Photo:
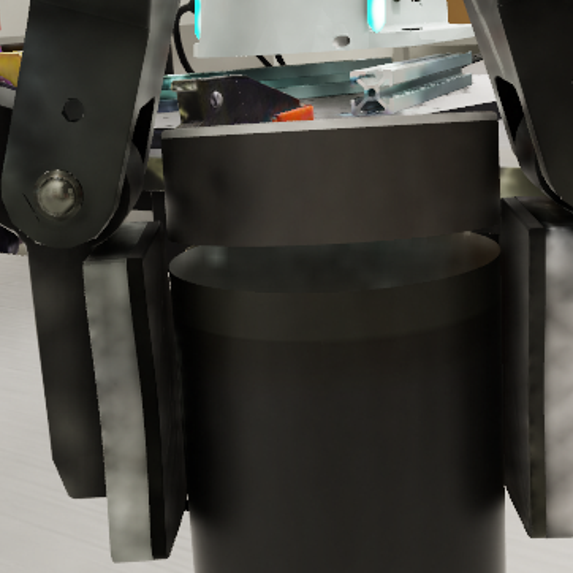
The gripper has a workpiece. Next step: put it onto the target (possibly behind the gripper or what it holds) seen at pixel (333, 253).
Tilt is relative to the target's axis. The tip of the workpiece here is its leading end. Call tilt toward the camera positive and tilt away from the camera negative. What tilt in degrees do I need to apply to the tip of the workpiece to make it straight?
-6°
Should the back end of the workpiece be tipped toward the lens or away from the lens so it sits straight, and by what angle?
Toward the lens, 6°
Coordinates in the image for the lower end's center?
(333, 228)
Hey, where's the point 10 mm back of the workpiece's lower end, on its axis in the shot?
(329, 145)
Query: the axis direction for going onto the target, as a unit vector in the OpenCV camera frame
[0.06, 0.97, 0.24]
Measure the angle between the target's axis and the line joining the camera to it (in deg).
78
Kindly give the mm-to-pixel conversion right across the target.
8.2
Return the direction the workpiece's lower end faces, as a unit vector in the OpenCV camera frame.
[0.06, 0.99, 0.14]
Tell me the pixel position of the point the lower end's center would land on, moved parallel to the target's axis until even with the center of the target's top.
(334, 252)
